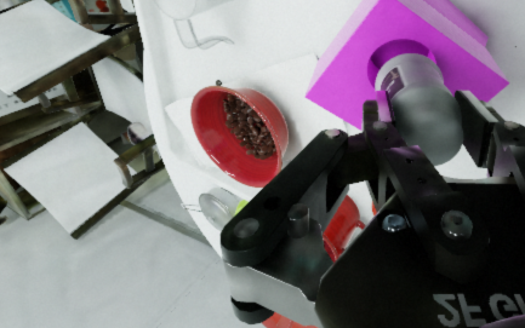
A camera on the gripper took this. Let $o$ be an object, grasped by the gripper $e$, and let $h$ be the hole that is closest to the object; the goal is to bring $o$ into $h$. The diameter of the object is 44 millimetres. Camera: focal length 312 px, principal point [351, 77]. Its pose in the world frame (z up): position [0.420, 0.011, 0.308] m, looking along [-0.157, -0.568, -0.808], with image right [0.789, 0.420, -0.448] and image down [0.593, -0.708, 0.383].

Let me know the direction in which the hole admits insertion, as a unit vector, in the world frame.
[-0.37, -0.10, -0.92]
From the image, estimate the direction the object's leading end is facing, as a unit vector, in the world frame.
[-0.34, -0.28, -0.90]
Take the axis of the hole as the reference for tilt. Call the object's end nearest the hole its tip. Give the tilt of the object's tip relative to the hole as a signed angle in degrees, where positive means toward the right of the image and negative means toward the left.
-5°
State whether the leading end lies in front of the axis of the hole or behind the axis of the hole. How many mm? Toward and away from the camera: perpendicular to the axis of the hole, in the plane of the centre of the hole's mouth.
Behind, 4.3 mm
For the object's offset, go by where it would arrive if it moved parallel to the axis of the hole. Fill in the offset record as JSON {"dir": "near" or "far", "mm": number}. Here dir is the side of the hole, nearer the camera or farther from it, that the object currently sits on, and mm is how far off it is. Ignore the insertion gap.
{"dir": "far", "mm": 4.3}
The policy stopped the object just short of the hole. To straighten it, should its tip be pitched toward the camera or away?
Its tip should be pitched toward the camera.
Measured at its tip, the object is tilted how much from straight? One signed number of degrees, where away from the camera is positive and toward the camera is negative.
+10°
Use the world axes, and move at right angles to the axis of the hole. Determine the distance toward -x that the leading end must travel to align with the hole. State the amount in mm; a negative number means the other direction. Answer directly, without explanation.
5.0
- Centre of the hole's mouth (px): [401, 70]
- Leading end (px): [408, 85]
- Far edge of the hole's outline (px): [405, 98]
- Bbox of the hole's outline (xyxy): [367, 39, 436, 99]
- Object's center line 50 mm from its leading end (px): [423, 121]
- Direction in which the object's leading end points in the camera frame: [0.02, -0.34, 0.94]
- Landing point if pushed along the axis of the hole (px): [407, 75]
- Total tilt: 11 deg
